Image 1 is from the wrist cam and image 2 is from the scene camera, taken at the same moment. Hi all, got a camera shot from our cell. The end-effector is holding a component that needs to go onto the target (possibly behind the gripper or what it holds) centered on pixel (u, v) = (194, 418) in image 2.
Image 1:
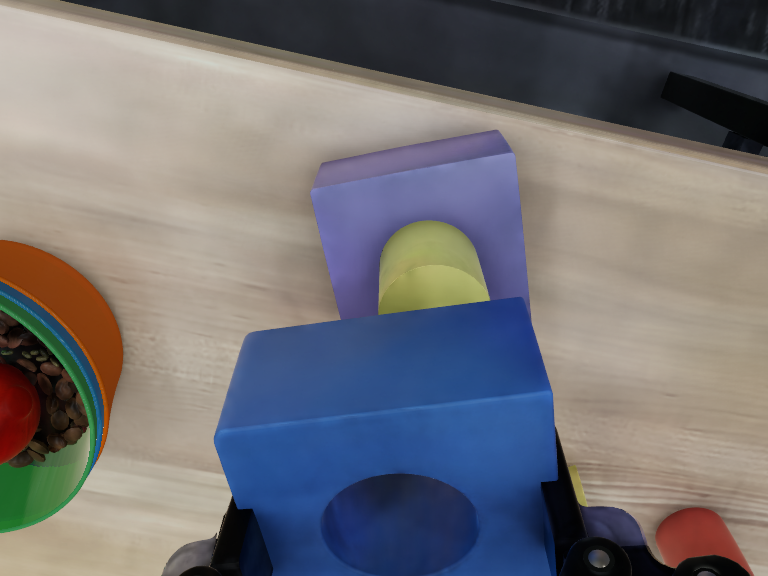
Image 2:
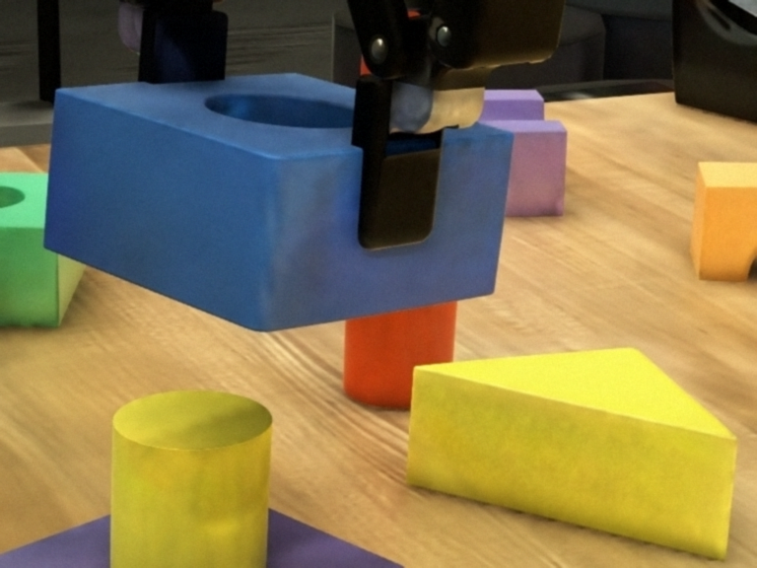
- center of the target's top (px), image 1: (434, 318)
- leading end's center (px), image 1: (400, 421)
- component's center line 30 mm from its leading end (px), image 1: (400, 503)
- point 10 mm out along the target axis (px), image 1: (436, 333)
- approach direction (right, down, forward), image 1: [0.01, -0.43, 0.90]
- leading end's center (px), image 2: (271, 271)
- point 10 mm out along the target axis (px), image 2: (194, 378)
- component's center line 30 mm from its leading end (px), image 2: (284, 144)
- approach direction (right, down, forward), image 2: [-0.02, 0.95, 0.31]
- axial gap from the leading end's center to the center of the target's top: 37.4 mm
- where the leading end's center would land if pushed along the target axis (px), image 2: (270, 422)
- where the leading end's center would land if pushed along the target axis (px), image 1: (399, 354)

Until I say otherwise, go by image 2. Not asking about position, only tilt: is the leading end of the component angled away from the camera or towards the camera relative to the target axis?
towards

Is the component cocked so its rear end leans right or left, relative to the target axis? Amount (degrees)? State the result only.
right, 5°

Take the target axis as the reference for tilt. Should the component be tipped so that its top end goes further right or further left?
left

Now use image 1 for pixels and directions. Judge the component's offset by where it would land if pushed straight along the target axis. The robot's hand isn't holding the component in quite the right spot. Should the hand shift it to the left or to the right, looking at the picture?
It should shift it to the right.

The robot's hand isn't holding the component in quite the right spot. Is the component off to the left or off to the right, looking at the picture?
It's off to the left.
